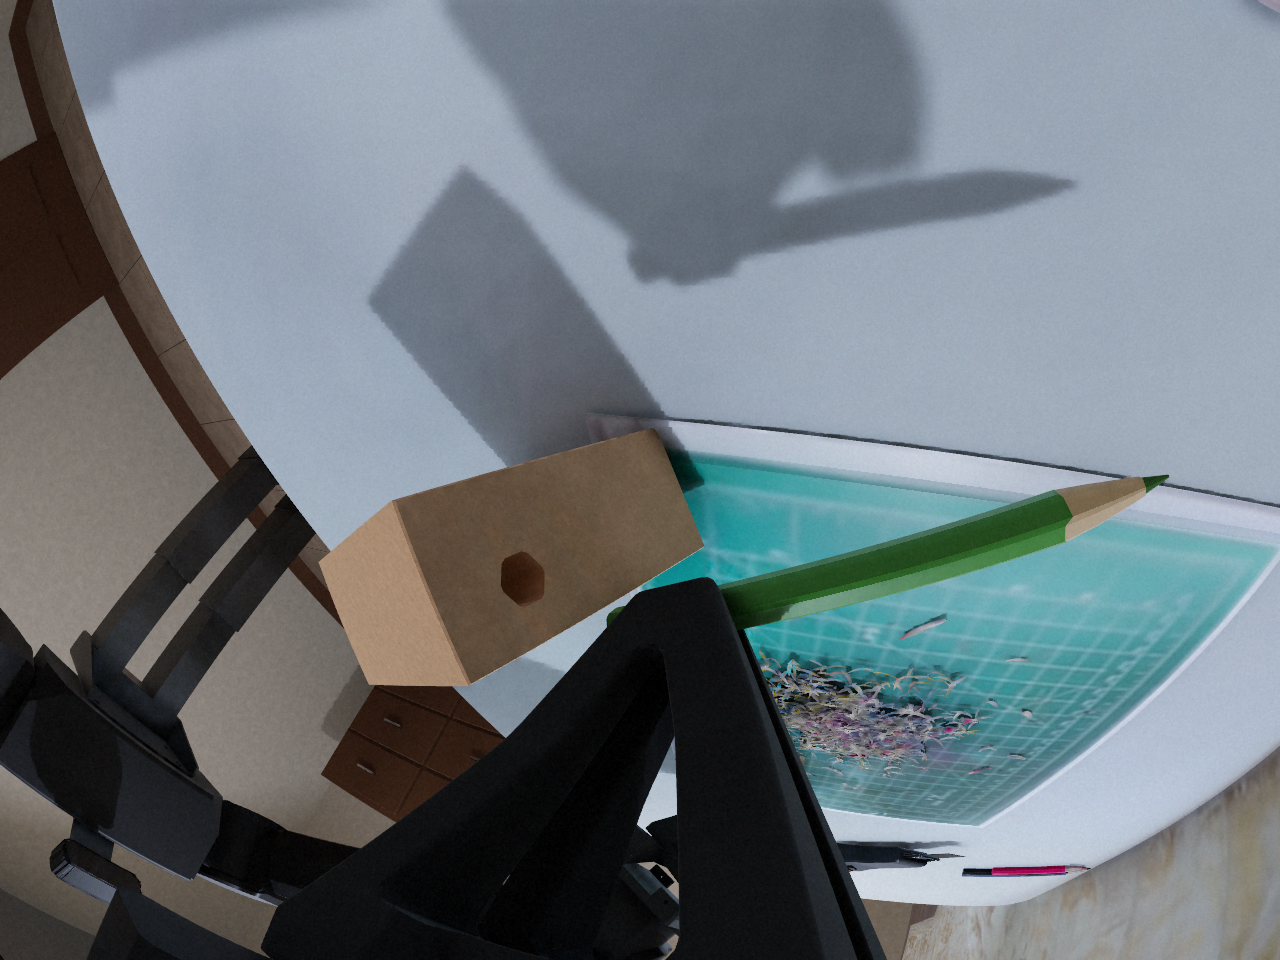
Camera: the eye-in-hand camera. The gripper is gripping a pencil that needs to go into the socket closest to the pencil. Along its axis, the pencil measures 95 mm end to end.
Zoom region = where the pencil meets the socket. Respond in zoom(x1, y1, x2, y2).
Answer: zoom(320, 450, 740, 870)
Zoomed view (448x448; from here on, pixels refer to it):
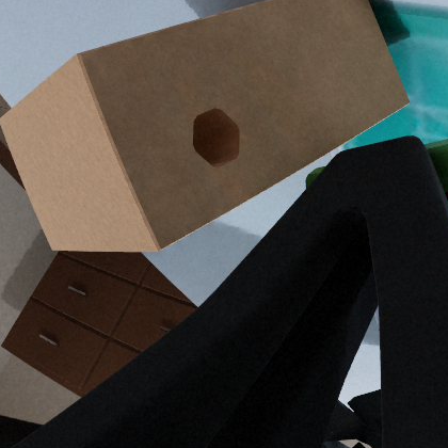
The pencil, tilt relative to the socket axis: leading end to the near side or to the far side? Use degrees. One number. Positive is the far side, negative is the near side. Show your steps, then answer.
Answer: Leading end at (316, 191)
10 mm back along its center line: (368, 181)
If it were straight, that would be at (359, 184)
The difference has a component of 11.2 px to the far side
At about 4.32 px/mm, that's 11.2 / 4.32 = 2.6 mm
Its tail end leans asin(2.6 / 10) = 15° that way, so its leading end points to the near side
Answer: -15
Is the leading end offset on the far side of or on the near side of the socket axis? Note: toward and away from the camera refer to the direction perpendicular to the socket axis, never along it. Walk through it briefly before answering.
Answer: Leading end at (316, 191), socket at (216, 137)
Gap along the axis ≈ 15.1 mm
Pushed straight in, it lands at (261, 200)
Its miss has a component of 29.2 px to the far side
Scale that way ≈ 4.4 px/mm
Offset = 29.2 / 4.4 = 6.6 mm
Answer: far side
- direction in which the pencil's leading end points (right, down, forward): [-0.85, 0.28, 0.44]
